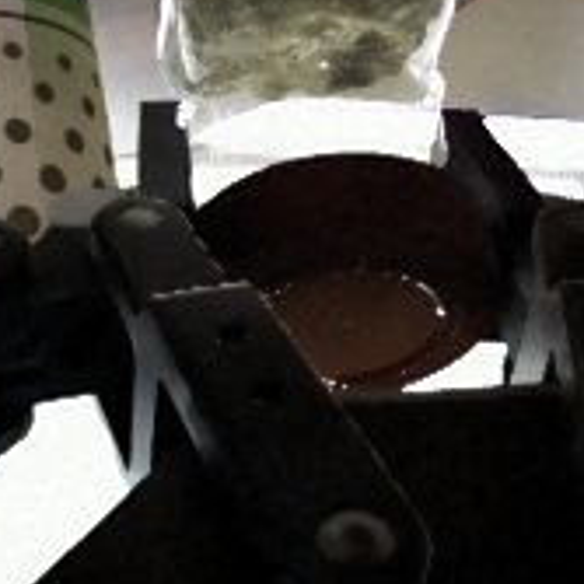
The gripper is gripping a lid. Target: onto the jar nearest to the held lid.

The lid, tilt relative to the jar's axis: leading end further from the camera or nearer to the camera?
further

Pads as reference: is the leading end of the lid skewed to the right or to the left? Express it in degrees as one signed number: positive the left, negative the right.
-0.8

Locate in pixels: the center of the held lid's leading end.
(332, 254)

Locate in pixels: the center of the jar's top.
(319, 175)

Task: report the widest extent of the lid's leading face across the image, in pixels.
314 px

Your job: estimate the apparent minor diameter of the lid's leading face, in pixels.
184 px

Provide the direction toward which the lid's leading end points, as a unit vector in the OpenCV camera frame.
[0.03, -0.70, 0.71]

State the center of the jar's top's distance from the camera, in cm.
15.3 cm

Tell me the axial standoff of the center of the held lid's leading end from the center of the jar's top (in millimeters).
12.0 mm

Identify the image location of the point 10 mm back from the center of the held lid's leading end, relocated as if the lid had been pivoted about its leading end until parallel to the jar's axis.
(339, 324)
